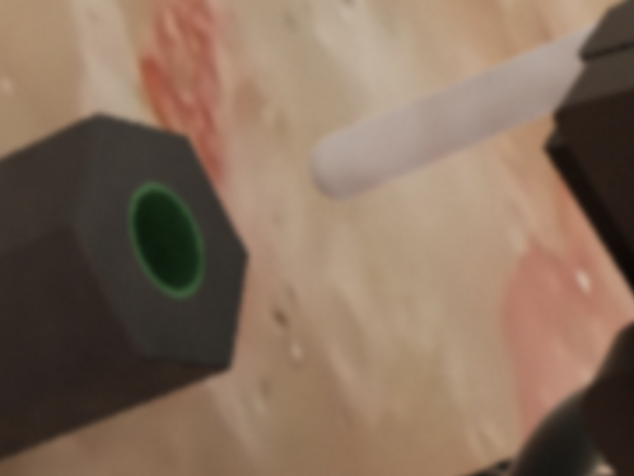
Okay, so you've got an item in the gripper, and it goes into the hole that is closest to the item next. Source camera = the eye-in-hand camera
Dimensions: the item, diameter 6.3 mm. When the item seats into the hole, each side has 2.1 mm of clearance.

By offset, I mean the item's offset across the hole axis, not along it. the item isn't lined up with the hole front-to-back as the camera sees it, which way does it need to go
back, away from the camera

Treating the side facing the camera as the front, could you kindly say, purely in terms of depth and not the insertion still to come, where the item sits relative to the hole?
In front of it
